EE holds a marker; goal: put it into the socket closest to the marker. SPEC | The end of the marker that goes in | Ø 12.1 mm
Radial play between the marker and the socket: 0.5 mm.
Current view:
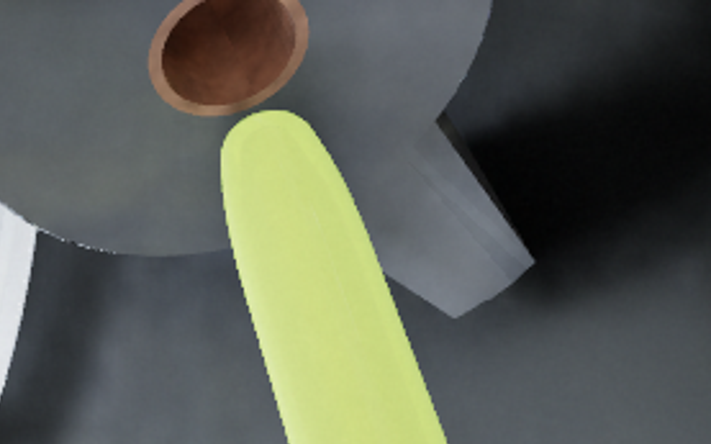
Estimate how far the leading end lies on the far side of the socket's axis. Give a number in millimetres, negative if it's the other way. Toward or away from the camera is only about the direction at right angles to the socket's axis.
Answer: 8
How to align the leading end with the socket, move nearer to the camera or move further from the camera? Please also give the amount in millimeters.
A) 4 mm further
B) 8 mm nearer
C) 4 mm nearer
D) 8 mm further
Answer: B
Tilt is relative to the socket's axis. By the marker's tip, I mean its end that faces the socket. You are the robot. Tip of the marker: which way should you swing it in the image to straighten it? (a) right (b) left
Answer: b
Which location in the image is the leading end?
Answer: [264, 140]
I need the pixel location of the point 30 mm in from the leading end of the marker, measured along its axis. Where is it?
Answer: [346, 384]
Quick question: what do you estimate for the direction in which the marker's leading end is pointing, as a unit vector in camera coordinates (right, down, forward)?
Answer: [-0.23, -0.79, 0.57]
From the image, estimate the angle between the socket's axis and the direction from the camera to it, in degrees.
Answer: 42°
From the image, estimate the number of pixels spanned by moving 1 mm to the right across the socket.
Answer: 10.8
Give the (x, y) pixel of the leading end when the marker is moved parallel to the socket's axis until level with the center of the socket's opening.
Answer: [249, 109]
